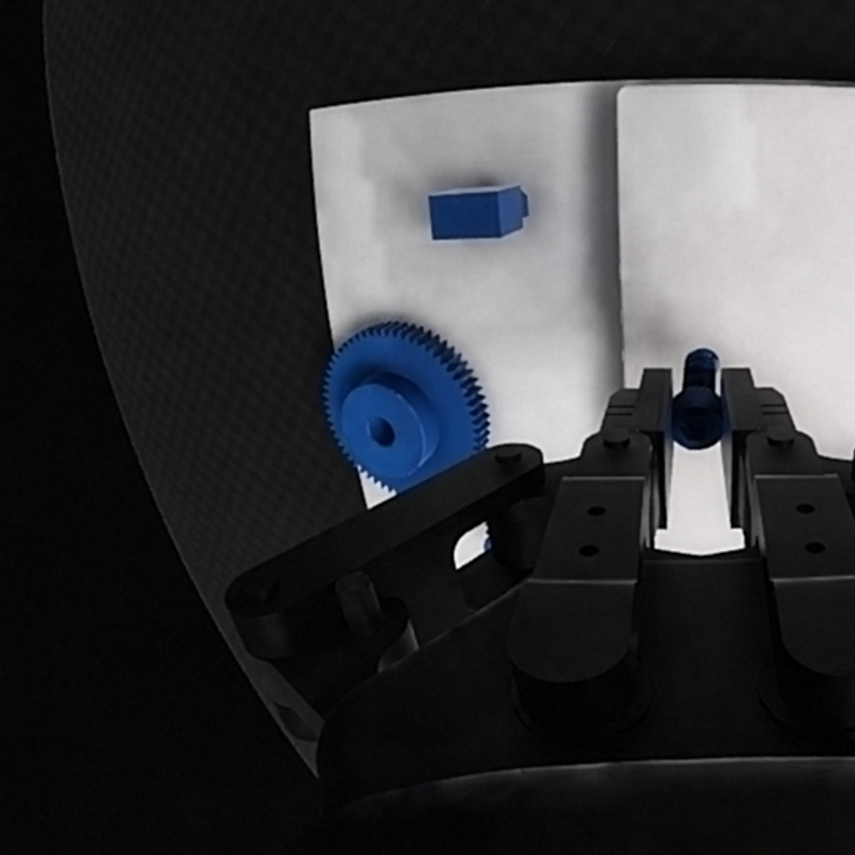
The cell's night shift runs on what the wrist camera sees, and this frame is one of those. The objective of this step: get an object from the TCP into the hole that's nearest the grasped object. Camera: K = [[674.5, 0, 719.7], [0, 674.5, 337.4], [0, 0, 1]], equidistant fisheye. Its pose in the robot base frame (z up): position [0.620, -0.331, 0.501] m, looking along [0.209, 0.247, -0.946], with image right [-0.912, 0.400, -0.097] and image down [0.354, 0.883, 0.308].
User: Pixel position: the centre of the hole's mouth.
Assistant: [703, 363]

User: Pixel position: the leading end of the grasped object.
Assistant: [700, 362]

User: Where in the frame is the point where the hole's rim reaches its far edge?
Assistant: [698, 377]

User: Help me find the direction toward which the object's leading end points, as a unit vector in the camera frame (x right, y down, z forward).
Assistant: [0.01, -0.50, 0.86]

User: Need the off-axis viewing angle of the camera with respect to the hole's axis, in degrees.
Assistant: 21

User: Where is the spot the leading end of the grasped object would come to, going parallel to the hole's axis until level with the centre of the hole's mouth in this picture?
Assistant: [705, 348]

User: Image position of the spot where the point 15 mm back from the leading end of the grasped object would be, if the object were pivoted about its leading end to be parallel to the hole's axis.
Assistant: [692, 383]

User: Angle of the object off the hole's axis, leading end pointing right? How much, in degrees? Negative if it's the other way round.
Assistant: -9

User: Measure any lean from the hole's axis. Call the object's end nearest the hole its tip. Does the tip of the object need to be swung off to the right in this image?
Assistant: Yes.

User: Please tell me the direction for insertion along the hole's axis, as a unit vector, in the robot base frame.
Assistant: [0.00, 0.00, -1.00]

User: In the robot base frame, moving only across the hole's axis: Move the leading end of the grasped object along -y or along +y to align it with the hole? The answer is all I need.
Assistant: +y

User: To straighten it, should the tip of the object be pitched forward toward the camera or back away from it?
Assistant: The tip should be pitched back away from the camera.

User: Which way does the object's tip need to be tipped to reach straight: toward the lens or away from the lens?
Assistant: Away from the lens, by 10°.

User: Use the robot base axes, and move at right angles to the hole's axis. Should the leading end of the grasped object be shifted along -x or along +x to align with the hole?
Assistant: +x

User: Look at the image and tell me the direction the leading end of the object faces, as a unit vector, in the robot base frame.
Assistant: [0.00, -0.23, -0.97]

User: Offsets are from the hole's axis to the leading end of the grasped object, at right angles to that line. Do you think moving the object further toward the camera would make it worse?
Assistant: Yes

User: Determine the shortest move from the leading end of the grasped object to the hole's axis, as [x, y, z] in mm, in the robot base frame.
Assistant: [2.4, 3.9, 0.0]
